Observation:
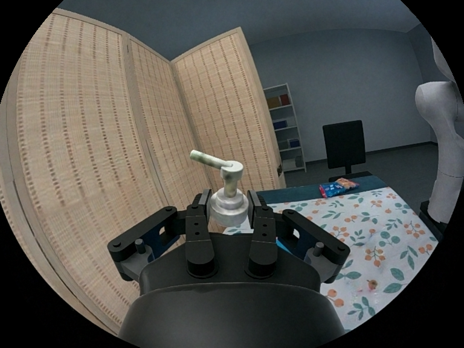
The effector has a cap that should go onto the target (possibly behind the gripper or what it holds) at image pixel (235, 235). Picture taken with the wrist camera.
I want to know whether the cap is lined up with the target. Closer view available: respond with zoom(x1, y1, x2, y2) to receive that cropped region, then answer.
zoom(180, 160, 280, 260)
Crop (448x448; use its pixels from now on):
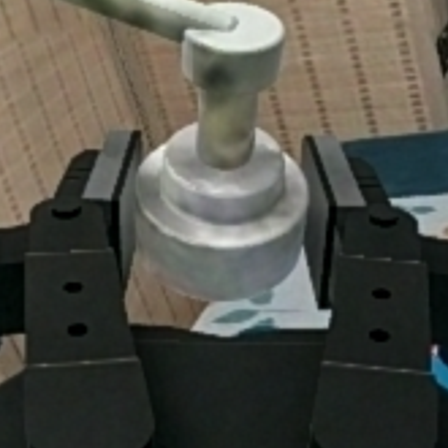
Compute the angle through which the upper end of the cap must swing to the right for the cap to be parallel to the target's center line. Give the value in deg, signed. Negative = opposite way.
-15
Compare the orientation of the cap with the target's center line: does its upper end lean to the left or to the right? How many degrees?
Right, 15 degrees
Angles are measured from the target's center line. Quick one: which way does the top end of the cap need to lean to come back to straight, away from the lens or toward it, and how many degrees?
Away from the lens, 21°
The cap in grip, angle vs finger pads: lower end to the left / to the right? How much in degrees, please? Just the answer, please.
Left, 2 degrees
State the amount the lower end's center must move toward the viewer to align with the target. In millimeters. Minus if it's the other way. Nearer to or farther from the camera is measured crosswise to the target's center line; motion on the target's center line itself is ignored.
-2.5
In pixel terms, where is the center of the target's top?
[250, 338]
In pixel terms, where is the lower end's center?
[217, 240]
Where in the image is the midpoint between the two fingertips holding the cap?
[221, 184]
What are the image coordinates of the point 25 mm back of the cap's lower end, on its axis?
[225, 150]
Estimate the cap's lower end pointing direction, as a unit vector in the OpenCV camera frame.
[-0.07, 0.85, 0.52]
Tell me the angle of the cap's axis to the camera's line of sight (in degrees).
45 degrees
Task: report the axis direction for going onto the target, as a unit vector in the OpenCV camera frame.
[0.26, 0.94, 0.24]
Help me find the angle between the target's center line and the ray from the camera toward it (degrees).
56 degrees
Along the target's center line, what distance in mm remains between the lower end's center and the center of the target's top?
29.0 mm
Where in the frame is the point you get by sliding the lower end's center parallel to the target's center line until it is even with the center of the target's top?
[250, 344]
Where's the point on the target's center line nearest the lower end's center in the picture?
[218, 235]
